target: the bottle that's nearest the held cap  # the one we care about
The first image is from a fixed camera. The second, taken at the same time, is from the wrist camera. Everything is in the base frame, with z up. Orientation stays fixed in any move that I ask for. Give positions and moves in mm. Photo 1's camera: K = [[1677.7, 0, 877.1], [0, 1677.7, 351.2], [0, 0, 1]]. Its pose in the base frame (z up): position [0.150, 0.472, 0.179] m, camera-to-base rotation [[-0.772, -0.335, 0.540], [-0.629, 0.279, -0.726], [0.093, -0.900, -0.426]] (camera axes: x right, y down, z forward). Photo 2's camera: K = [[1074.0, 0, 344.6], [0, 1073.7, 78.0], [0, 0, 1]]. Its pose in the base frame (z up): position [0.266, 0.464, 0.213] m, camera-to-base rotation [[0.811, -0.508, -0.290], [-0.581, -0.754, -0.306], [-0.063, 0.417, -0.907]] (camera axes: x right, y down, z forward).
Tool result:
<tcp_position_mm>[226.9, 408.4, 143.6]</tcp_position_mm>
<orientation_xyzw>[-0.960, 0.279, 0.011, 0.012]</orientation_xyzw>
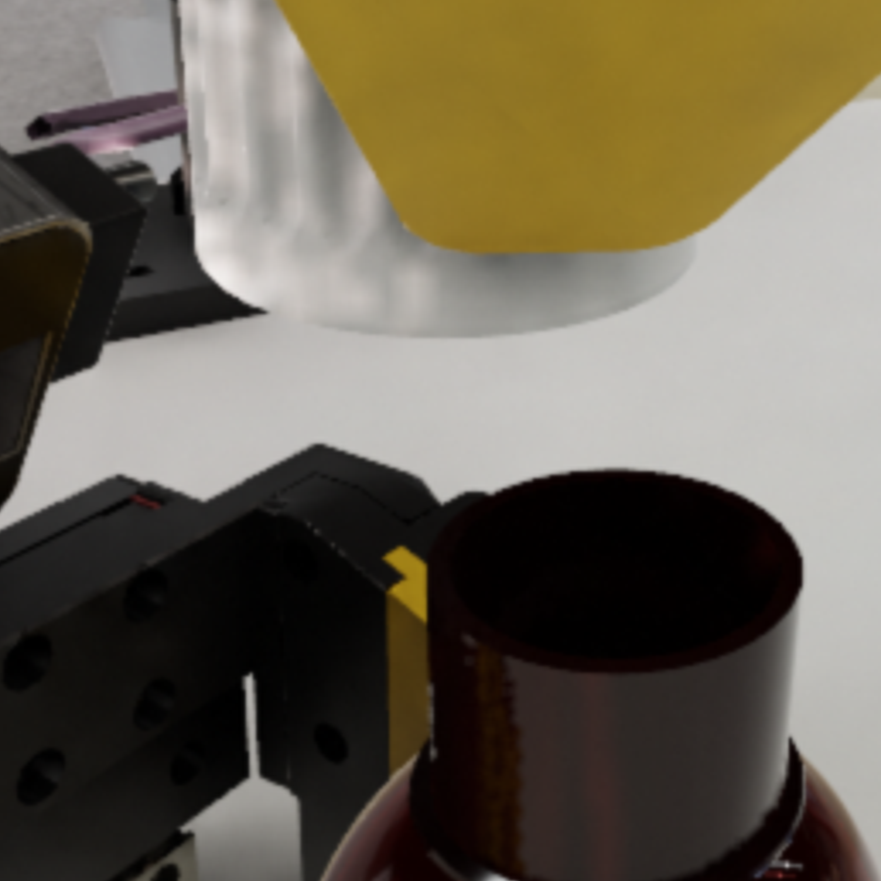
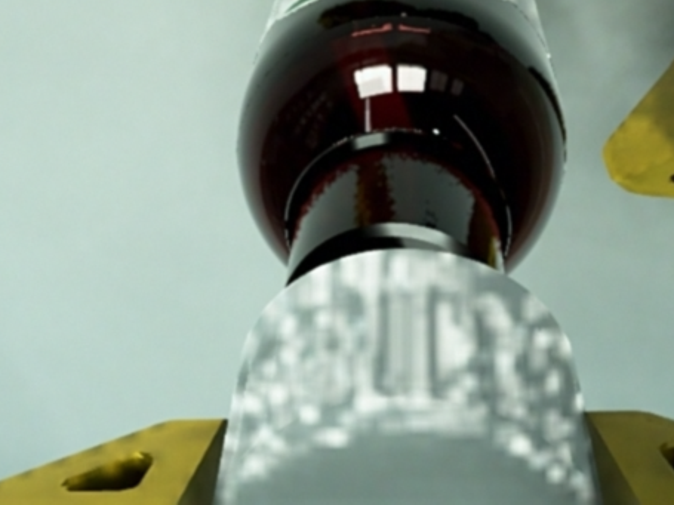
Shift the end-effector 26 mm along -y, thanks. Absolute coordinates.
[226.9, 382.4, 143.6]

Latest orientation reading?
[-0.960, 0.279, 0.011, 0.012]
